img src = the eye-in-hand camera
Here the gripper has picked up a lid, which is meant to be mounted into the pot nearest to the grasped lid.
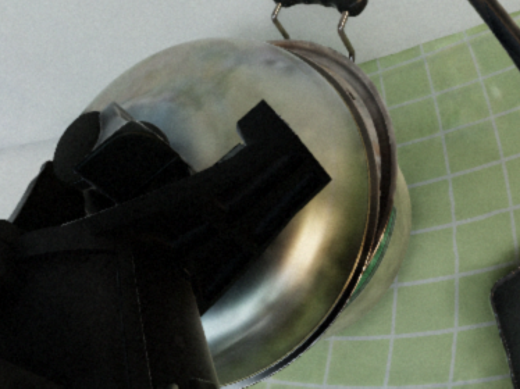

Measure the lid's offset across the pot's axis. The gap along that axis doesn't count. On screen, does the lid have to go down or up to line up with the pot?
Up

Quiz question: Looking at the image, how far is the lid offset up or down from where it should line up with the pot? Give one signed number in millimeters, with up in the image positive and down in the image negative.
-23.3 mm

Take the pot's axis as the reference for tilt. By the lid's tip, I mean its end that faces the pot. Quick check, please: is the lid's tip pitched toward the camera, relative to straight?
No

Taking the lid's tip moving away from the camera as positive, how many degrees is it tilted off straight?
6.8°

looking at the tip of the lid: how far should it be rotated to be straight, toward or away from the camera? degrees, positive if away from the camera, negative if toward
-6.8°

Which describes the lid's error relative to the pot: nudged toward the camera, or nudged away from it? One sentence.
It's nudged toward the camera.

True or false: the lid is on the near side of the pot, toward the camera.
True

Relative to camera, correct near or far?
Far
